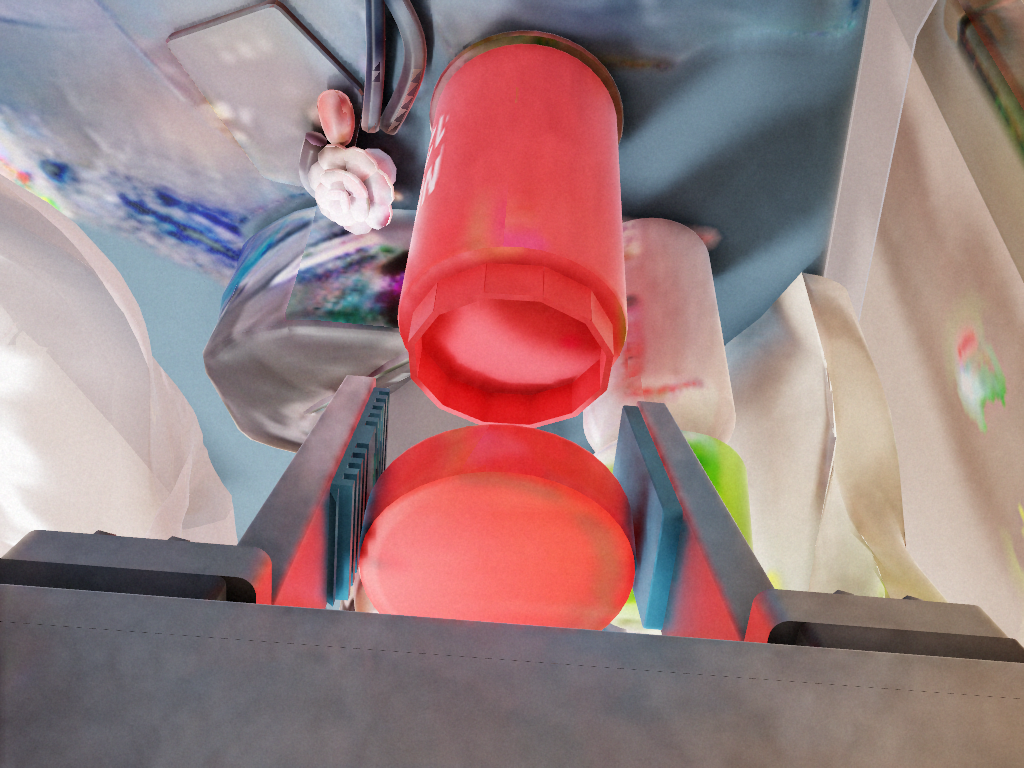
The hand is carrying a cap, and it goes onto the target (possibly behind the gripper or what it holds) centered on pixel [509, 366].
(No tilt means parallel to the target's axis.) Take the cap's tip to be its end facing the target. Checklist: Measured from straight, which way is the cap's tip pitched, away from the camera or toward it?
The tip is pitched 15° away from the camera.
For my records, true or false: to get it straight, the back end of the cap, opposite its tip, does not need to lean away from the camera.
False
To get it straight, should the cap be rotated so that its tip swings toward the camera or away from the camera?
Toward the camera
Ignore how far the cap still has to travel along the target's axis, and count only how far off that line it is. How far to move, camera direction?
5 mm toward the camera.
